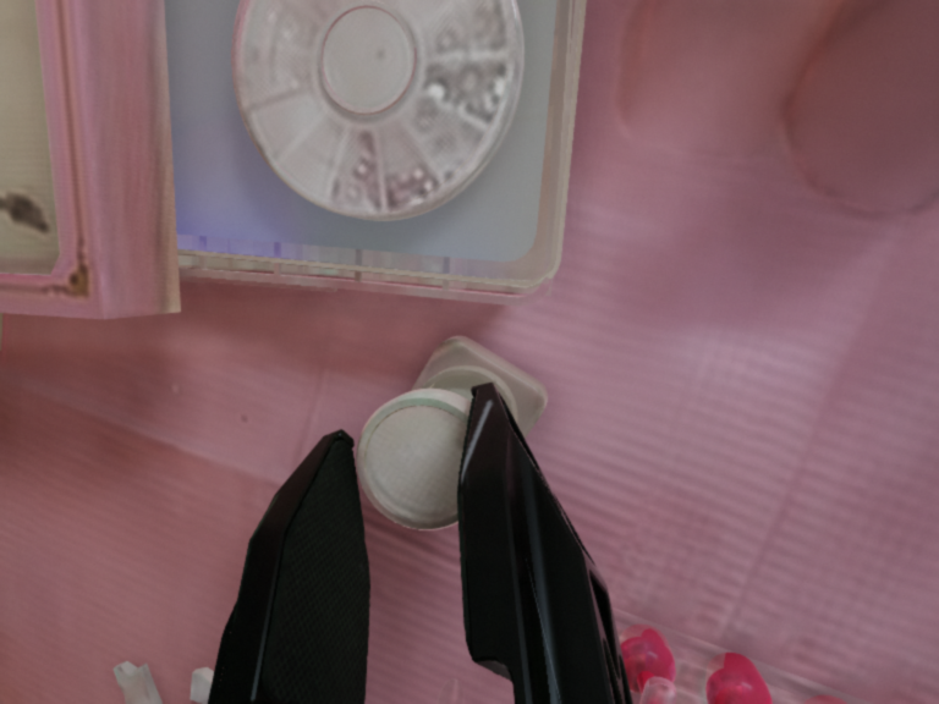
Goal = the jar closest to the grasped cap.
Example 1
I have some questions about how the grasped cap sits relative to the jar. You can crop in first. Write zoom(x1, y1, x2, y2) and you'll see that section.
zoom(310, 240, 580, 510)
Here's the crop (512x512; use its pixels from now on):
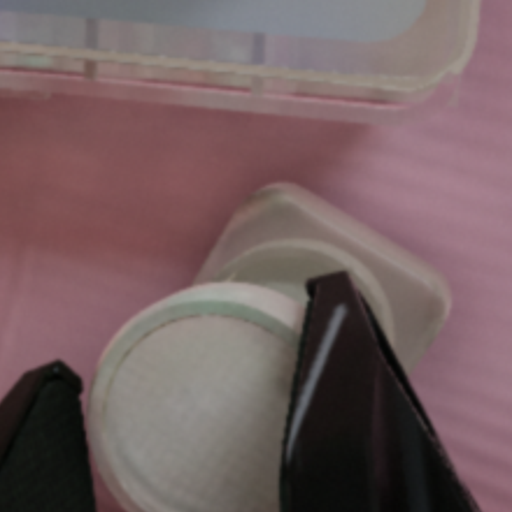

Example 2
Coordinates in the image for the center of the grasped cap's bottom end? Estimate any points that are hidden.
[228, 408]

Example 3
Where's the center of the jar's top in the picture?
[286, 342]

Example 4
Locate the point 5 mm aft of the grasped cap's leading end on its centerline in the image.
[216, 422]

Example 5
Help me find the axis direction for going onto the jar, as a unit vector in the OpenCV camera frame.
[0.23, -0.15, 0.96]

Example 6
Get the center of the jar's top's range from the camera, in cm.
12.7 cm

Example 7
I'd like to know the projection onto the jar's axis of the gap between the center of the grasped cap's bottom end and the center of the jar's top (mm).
9.6 mm

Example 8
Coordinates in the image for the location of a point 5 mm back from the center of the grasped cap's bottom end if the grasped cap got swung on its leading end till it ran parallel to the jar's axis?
[215, 422]

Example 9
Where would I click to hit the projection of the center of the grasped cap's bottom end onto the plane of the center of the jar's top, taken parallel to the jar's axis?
[252, 382]

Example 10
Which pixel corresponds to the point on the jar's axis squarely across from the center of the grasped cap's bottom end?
[265, 365]

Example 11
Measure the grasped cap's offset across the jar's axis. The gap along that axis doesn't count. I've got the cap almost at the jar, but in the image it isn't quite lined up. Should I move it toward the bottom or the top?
top

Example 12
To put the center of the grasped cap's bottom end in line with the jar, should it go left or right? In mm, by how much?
right, 4.5 mm

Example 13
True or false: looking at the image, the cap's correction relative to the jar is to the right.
True

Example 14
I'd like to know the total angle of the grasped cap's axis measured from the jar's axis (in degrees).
2°
